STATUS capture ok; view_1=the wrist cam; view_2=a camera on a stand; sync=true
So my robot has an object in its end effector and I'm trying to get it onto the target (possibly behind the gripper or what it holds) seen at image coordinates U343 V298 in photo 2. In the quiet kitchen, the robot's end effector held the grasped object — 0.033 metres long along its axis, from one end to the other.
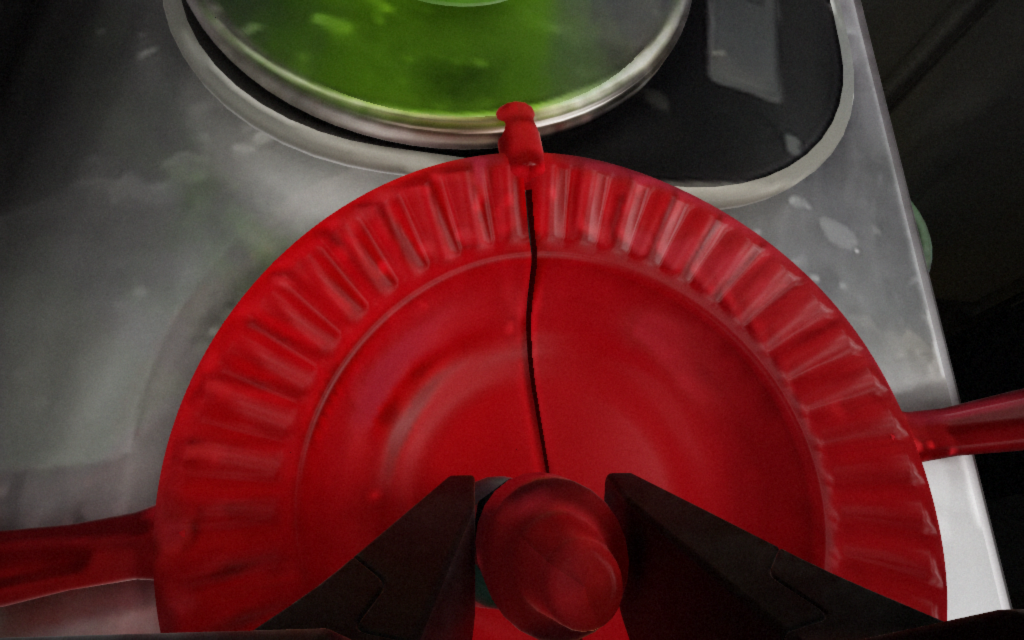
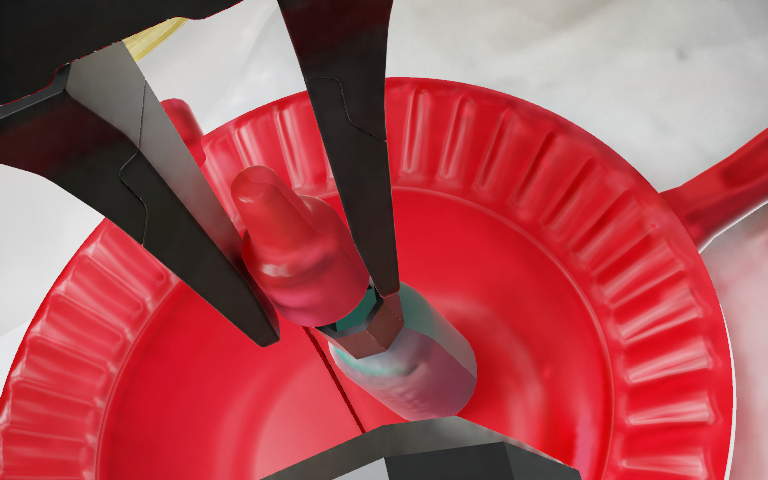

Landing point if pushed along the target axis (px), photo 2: x=330, y=292
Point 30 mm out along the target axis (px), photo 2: x=284, y=242
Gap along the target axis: 5 mm
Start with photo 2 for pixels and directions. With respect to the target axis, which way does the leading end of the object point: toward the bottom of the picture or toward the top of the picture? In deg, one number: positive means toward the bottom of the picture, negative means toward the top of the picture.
13
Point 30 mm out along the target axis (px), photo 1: x=561, y=505
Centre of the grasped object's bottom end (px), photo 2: x=321, y=283
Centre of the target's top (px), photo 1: x=522, y=529
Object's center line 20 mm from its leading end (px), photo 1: x=557, y=564
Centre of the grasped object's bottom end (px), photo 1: x=540, y=542
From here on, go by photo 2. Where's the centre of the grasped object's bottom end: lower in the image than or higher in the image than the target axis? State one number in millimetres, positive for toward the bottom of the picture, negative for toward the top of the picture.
-2
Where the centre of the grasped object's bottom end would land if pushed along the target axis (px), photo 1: x=534, y=544
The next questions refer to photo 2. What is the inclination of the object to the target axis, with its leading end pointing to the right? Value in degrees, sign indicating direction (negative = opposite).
-1
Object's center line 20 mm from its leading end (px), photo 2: x=284, y=224
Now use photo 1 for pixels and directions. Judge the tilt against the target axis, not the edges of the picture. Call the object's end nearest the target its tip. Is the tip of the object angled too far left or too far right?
Too far right
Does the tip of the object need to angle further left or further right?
Further left
